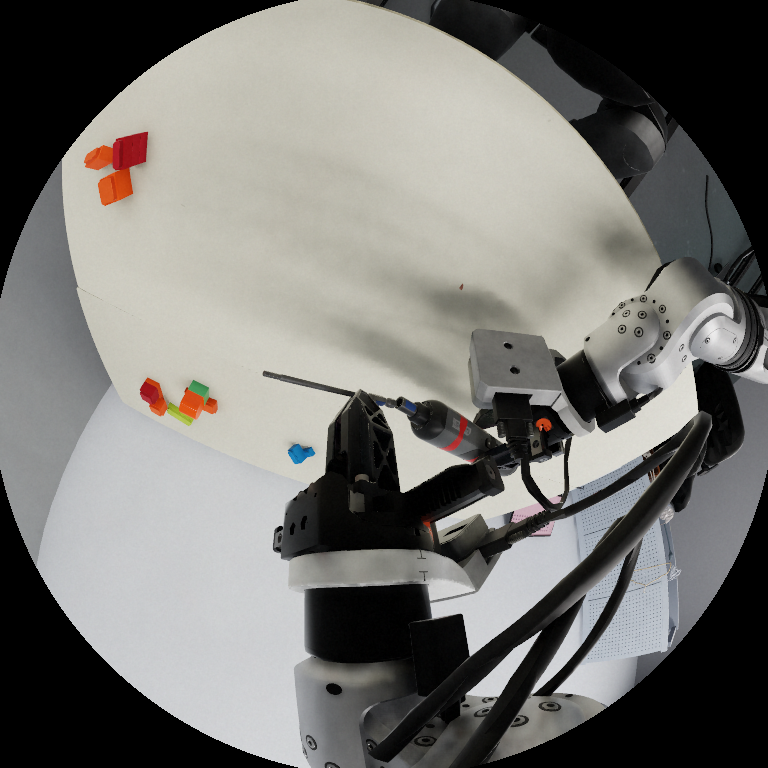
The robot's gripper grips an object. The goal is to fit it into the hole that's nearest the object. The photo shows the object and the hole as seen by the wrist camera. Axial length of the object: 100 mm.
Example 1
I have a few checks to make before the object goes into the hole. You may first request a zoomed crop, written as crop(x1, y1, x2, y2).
crop(350, 360, 450, 460)
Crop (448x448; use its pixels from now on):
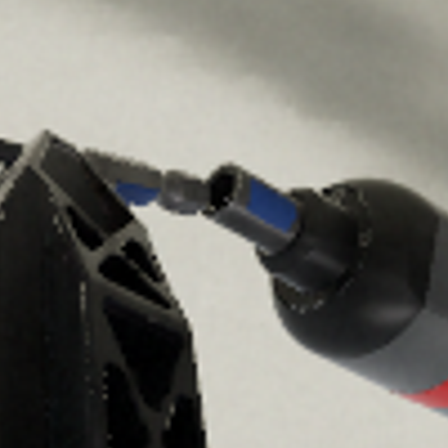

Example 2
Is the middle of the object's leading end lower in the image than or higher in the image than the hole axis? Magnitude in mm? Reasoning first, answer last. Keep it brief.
Leading end at (197, 196), hole at (218, 189)
Gap along the axis ≈ 3.3 mm
Pushed straight in, it lands at (212, 204)
Its miss has a component of 16.4 px toward the bottom of the picture
Scale that way ≈ 6.09 px/mm
Offset = 16.4 / 6.09 = 2.7 mm
=> 2.7 mm lower

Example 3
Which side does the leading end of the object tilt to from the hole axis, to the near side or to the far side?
far side
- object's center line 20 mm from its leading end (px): (112, 177)
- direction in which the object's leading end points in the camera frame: [0.66, 0.20, 0.72]
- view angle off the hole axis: 56°
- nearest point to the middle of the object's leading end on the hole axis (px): (204, 181)
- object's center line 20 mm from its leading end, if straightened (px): (102, 142)
